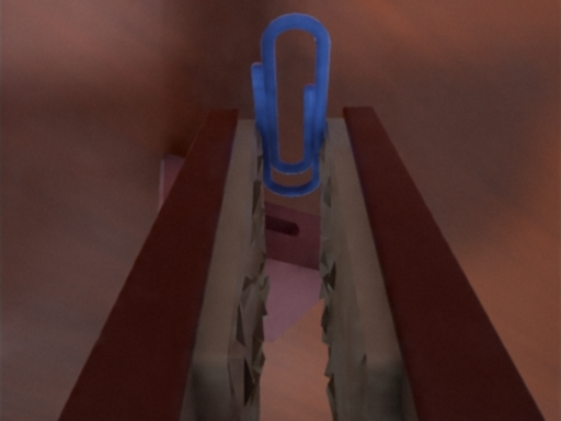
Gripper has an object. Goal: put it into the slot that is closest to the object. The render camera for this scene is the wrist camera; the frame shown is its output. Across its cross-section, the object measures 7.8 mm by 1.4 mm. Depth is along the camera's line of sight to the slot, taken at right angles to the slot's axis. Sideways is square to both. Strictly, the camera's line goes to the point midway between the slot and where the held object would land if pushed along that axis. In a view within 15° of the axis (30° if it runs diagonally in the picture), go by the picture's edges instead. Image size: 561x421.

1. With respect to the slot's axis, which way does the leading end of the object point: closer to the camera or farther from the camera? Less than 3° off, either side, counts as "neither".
farther
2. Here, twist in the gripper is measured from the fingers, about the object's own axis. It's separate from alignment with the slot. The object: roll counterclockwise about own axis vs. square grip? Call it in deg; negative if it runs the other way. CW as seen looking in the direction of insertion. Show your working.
Across its leading end, its midline runs from [269, 194] to [314, 194]
Square in the fingers, that would run from [269, 195] to [314, 194]
So it's rolled about 1° clockwise
=> -1
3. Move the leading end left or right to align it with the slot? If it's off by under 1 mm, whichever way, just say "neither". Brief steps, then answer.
Leading end at [291, 194], slot at [271, 223]
Gap along the axis ≈ 7.0 mm
Pushed straight in, it lands at [270, 222]
Its miss has a component of 1.9 px left
Scale that way ≈ 7.16 px/mm
Offset = 1.9 / 7.16 = 0.3 mm
=> neither
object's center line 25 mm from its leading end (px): [289, 42]
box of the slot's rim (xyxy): [242, 210, 299, 236]
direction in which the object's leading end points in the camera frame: [0.03, 0.56, 0.83]
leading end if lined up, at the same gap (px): [293, 195]
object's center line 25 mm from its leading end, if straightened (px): [401, 55]
